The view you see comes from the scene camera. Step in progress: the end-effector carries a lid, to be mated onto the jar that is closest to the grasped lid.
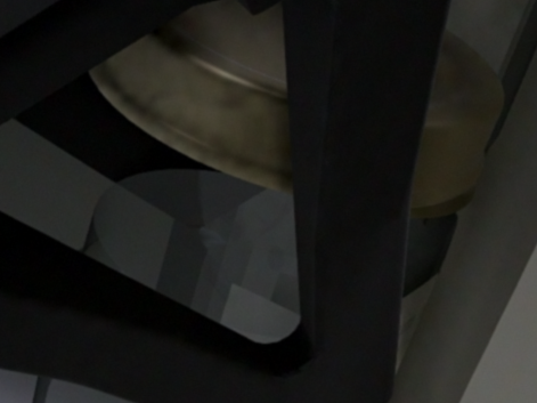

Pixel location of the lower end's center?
(285, 101)
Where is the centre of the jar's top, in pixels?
(249, 245)
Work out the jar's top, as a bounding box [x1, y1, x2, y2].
[93, 168, 400, 340]
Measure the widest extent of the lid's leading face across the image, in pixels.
414 px
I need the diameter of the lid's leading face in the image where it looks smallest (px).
155 px
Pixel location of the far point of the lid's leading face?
(306, 39)
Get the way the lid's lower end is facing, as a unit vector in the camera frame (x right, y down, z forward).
[-0.26, 0.79, 0.55]
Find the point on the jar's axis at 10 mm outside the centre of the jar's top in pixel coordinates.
(270, 178)
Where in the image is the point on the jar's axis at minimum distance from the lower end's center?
(296, 95)
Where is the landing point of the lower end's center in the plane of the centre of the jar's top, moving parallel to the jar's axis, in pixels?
(237, 254)
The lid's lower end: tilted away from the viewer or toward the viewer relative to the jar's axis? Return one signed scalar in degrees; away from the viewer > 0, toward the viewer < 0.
+1.0
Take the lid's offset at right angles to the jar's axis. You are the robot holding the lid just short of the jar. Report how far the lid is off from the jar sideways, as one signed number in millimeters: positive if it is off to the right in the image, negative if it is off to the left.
-1.1 mm
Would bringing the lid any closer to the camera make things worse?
Yes
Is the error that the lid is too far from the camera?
No
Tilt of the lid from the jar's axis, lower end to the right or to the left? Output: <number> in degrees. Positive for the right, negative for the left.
-0.6
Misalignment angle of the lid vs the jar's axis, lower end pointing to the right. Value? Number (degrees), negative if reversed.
-0.6
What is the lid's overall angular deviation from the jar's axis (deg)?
1.2°
